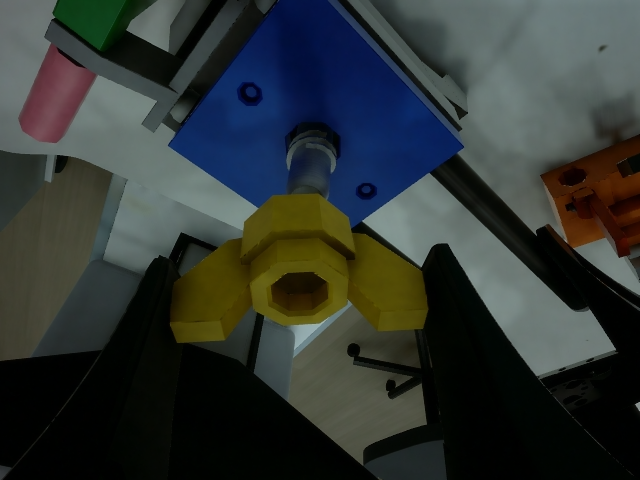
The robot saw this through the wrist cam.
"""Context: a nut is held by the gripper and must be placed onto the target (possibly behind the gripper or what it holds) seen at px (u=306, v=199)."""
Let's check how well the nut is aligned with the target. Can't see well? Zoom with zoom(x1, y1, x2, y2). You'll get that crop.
zoom(200, 160, 400, 360)
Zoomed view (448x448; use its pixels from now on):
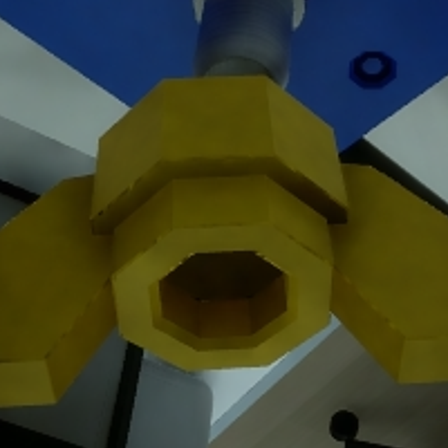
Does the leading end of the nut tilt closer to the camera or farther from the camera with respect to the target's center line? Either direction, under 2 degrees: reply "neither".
farther
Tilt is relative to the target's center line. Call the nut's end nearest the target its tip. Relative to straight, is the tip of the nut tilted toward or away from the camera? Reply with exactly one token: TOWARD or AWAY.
AWAY
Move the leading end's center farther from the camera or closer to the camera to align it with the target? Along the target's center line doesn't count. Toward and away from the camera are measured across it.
closer
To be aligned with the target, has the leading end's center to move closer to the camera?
yes
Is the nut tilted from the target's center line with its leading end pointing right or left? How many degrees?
left, 7 degrees
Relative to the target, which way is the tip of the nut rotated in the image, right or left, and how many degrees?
Left, 7 degrees
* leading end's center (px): x=218, y=167
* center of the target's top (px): x=238, y=87
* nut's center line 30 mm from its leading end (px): x=225, y=321
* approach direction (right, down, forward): [0.06, -0.69, 0.72]
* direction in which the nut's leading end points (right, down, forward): [-0.07, -0.66, 0.75]
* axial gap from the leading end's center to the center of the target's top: 16 mm
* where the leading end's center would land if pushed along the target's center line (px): x=227, y=101
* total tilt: 8 degrees
